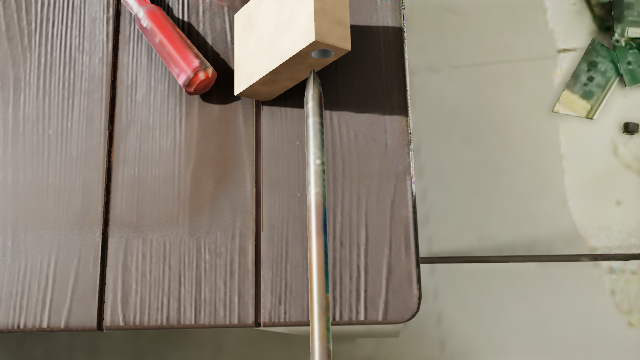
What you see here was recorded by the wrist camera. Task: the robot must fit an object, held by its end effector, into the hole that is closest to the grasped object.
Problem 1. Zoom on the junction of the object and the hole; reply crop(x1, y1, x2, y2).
crop(240, 10, 380, 150)
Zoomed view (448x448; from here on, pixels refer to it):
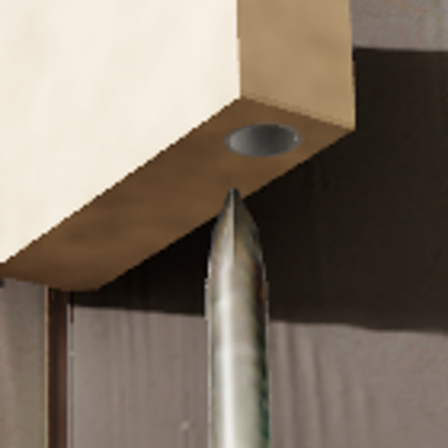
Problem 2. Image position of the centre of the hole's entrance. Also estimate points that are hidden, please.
(263, 140)
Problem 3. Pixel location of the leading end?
(233, 189)
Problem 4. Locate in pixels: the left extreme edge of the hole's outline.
(228, 141)
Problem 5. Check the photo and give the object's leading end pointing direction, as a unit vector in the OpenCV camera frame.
[-0.03, -0.95, 0.30]
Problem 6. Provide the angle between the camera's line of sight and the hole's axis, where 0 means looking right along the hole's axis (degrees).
64.5
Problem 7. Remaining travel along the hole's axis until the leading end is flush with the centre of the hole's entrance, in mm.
6 mm
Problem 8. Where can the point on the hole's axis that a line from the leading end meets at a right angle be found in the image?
(265, 195)
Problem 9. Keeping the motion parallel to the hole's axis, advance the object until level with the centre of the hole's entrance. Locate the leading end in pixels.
(231, 134)
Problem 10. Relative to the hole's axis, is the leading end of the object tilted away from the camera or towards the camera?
Away
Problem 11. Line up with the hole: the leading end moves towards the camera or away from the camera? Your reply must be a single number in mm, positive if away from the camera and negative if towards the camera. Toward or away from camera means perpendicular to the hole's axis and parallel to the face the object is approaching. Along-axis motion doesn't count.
2
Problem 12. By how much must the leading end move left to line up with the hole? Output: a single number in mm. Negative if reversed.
-3
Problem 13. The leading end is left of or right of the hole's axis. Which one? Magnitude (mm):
3 mm left
